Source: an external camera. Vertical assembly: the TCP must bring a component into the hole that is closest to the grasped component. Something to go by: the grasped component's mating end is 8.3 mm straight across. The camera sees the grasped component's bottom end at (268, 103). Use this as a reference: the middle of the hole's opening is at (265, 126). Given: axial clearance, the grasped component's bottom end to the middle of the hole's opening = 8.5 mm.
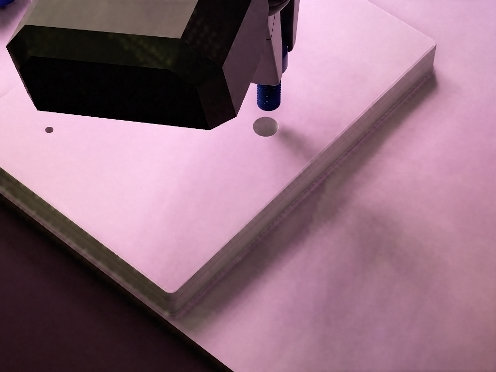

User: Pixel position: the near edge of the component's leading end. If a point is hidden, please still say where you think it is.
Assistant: (268, 112)
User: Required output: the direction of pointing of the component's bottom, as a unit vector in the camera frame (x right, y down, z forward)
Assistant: [0.00, 0.61, 0.79]
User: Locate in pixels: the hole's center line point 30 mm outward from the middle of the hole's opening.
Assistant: (266, 70)
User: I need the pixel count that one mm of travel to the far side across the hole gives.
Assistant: 2.1
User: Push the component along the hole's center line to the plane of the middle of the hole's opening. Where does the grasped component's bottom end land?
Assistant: (268, 118)
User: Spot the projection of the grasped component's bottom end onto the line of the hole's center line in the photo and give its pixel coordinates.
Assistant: (265, 111)
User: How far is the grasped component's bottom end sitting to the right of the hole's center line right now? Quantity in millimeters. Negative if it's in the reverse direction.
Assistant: 1.0
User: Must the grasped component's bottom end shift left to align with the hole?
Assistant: Yes
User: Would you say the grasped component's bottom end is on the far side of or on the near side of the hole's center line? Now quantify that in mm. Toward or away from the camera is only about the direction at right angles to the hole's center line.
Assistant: Far side, 3.8 mm
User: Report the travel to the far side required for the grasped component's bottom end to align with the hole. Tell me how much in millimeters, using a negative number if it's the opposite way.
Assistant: -3.8
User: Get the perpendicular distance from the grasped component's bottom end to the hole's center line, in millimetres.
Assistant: 3.9 mm
